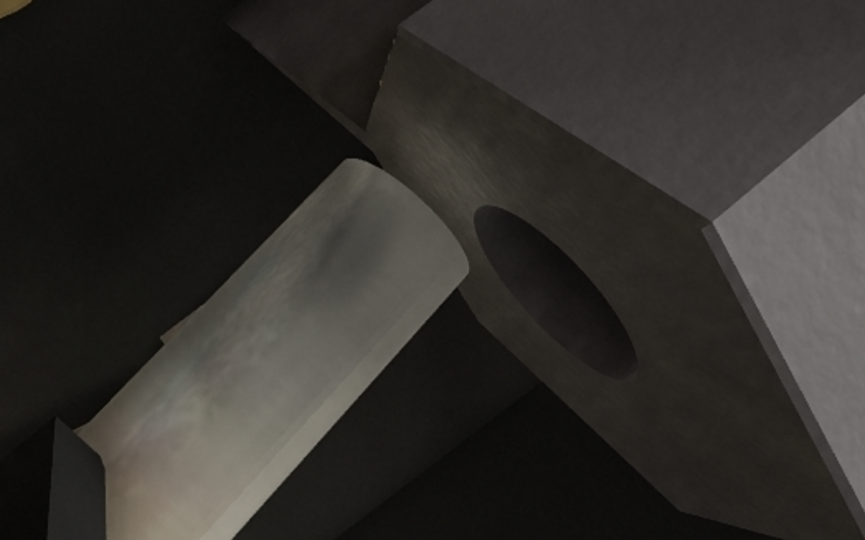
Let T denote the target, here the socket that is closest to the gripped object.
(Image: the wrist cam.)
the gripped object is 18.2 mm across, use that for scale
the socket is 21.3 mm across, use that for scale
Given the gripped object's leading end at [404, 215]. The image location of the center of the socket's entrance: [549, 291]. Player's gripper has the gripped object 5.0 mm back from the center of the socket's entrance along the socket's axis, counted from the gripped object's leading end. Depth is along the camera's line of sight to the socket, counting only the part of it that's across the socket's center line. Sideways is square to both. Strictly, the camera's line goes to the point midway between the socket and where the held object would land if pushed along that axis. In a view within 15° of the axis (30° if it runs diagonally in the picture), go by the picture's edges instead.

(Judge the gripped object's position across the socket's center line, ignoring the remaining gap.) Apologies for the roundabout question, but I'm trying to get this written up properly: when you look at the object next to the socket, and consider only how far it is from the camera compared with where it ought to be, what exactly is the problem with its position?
It's too far from the camera
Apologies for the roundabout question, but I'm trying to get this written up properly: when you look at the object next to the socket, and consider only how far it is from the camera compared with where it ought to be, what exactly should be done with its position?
Move it closer to the camera
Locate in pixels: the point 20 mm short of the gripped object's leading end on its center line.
[281, 348]
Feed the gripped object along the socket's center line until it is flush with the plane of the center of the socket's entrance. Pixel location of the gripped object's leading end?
[439, 189]
